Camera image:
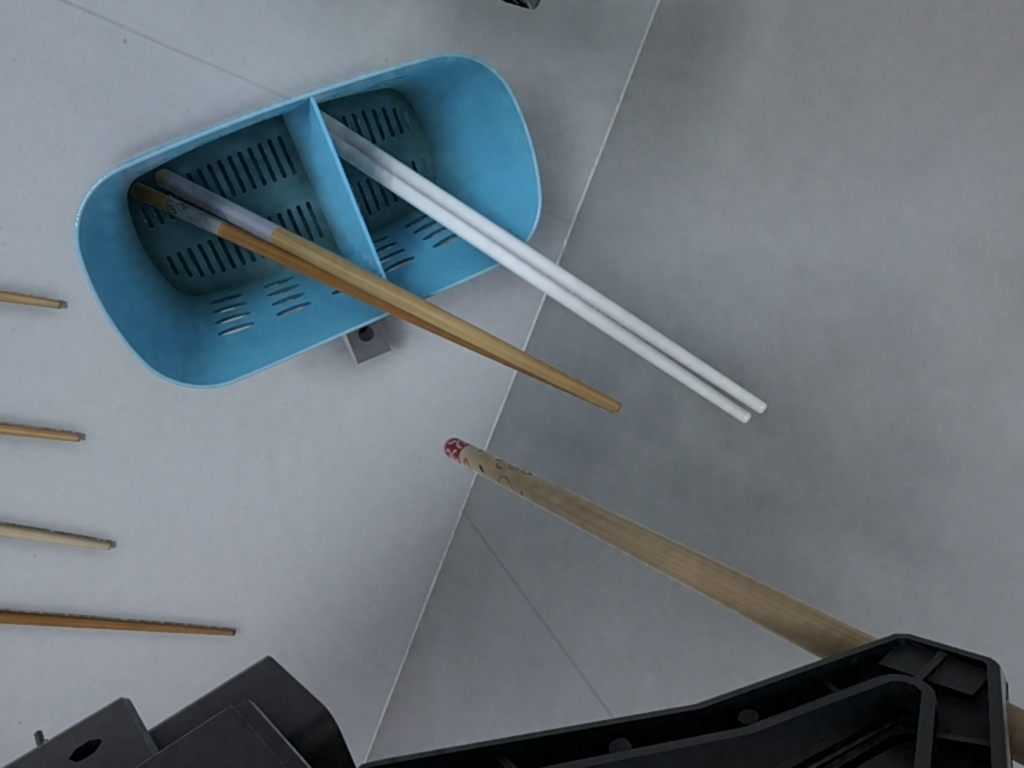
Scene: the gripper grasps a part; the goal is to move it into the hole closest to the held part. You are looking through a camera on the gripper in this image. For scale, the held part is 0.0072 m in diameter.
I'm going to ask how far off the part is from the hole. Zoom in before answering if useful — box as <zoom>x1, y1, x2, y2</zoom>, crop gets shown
<zoom>280, 270, 500, 490</zoom>
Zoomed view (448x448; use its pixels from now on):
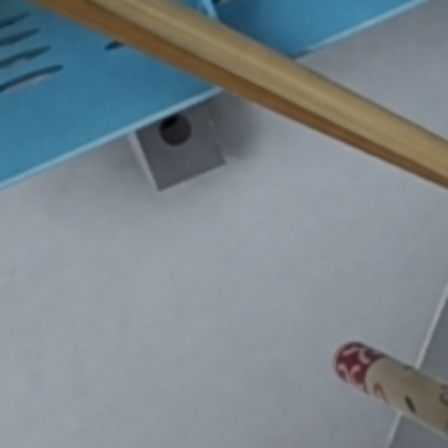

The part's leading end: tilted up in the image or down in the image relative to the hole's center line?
Down

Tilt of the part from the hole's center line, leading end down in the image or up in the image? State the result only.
Down

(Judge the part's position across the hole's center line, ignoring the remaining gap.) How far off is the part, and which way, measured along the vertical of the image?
1.3 mm toward the top

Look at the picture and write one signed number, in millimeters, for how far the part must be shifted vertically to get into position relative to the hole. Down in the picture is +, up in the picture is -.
+1.3 mm

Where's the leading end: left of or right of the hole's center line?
Left

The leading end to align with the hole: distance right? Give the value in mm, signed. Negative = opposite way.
3.2

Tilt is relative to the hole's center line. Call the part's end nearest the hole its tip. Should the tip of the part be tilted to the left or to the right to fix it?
The tip should be tilted to the right.

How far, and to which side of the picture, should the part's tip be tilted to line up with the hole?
4° to the right
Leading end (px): (350, 360)
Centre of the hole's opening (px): (175, 130)
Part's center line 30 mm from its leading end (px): (422, 397)
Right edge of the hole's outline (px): (191, 128)
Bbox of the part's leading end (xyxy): [330, 339, 369, 381]
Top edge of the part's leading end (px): (347, 340)
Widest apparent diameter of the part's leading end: 43 px
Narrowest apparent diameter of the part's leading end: 38 px
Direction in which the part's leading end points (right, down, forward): [-0.45, -0.12, 0.89]
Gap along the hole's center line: 156.2 mm
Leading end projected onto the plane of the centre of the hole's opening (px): (162, 126)
